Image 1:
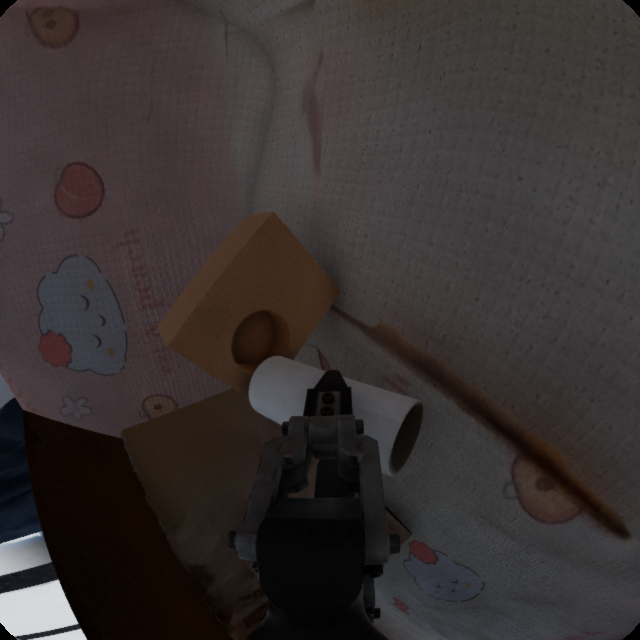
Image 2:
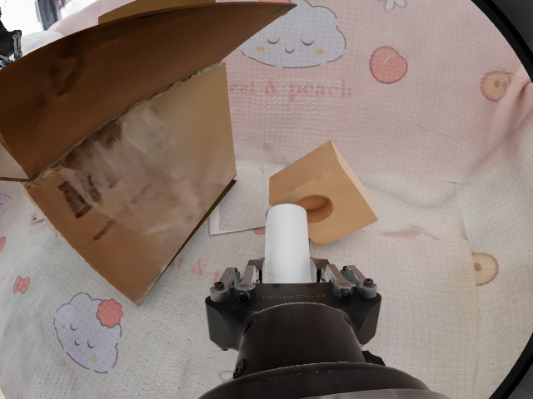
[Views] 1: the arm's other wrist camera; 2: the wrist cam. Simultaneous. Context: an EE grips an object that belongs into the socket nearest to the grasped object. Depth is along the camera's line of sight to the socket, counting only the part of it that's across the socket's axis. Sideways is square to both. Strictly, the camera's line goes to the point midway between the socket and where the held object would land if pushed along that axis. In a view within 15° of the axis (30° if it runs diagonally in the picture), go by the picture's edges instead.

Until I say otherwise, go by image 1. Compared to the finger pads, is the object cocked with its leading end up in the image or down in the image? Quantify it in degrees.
0°
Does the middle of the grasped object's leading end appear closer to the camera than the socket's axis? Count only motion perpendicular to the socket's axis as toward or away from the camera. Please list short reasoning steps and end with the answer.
Image 1: leading end at x=272, y=385, socket at x=262, y=342
Image 2: leading end at x=286, y=214, socket at x=313, y=209
Let g be the gap along the axis, d the offset away from image 1's camera, and s the offset downward in image 1
s ≈ 20.0 mm
In image 1 it looks 20.4 mm out along the axis: 0.56 g + 0.83 d - 0.07 s = 20.4
In image 2 it looks -28.1 mm across the axis (right is positive): -0.89 d - 0.47 s = -28.1
Solving: g = 7.8 mm, d = 21.0 mm
=> No
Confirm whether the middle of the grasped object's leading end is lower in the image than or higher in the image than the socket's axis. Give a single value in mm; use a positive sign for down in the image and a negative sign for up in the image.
20.0
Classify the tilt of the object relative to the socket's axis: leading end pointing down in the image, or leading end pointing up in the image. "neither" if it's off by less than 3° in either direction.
Down
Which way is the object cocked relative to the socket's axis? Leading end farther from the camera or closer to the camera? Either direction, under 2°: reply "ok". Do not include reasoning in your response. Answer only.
Closer
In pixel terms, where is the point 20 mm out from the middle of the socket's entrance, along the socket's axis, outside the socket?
x=278, y=352
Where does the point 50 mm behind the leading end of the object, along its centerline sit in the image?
x=331, y=410
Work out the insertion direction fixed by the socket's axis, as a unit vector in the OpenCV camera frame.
[-0.63, -0.22, 0.74]
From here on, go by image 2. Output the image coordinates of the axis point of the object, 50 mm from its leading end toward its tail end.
x=287, y=260
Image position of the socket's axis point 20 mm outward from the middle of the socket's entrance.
x=315, y=224
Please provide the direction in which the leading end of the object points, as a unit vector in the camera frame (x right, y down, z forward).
[0.01, -0.84, 0.54]
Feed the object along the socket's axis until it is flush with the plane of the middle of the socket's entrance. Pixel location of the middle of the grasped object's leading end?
x=285, y=209
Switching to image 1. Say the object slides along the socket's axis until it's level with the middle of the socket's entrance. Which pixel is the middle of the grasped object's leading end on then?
x=266, y=381
